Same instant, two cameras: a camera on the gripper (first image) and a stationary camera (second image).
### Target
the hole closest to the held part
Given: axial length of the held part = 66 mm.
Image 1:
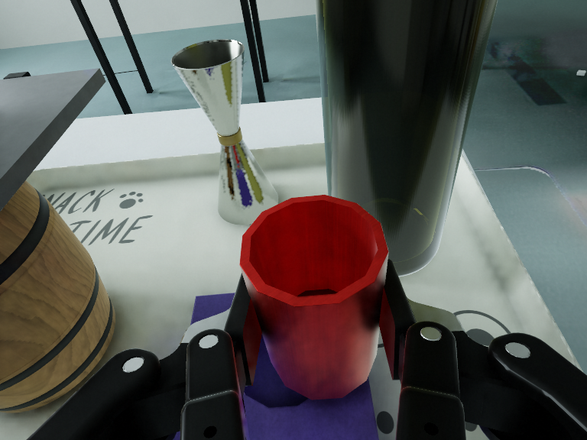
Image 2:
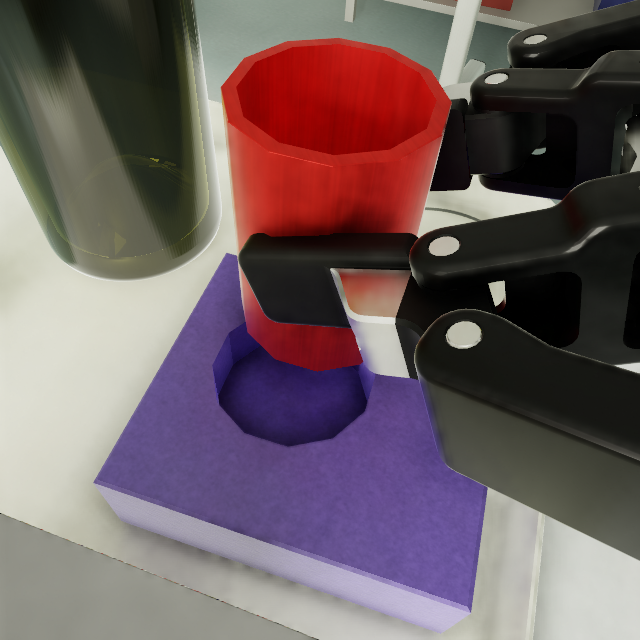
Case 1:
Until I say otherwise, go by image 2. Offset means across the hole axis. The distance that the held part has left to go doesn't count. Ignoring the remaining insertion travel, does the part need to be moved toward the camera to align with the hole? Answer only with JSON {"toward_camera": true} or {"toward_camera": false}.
{"toward_camera": true}
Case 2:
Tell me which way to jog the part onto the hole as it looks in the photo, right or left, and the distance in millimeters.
Left, 7 millimeters
